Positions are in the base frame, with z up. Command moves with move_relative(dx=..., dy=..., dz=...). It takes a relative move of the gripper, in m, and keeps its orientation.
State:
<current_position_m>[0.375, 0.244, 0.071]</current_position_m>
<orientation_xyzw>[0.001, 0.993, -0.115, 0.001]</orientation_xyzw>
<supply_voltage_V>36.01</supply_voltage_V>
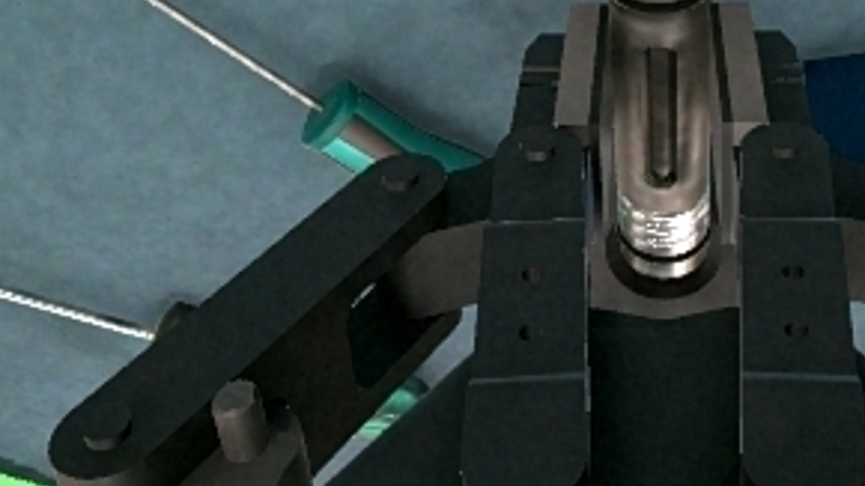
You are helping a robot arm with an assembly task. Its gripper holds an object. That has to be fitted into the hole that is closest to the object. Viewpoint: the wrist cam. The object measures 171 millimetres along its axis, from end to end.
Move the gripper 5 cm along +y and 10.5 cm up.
move_relative(dx=0.000, dy=0.050, dz=0.105)
